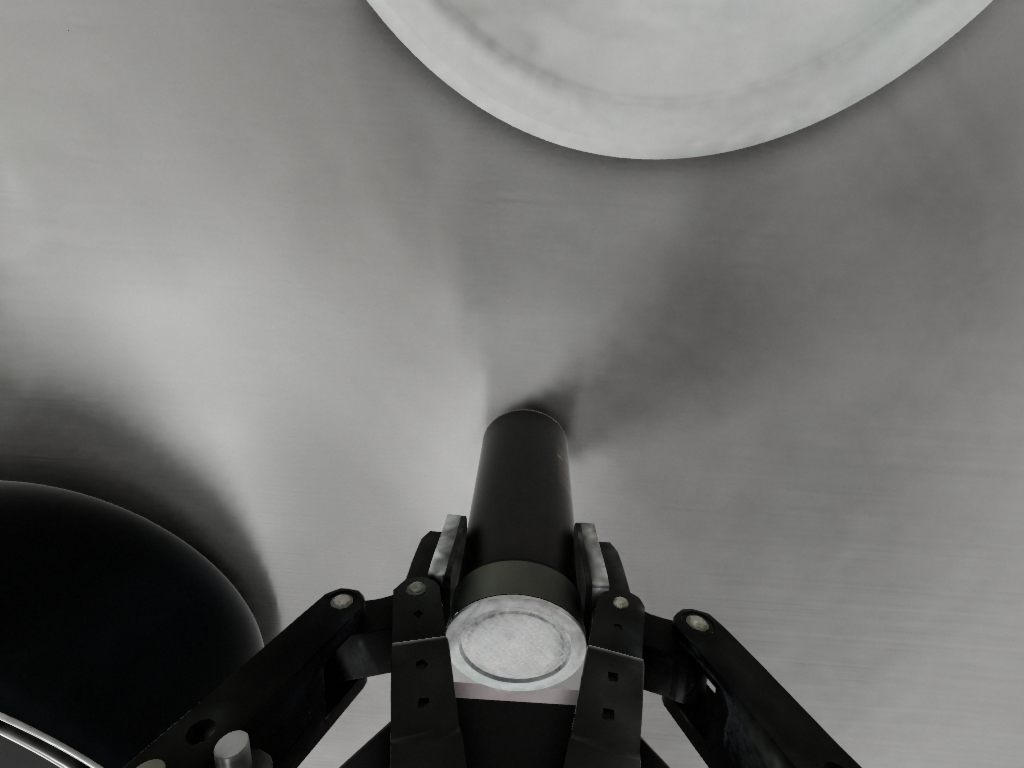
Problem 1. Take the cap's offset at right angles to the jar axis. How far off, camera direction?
3 mm too close to the camera.
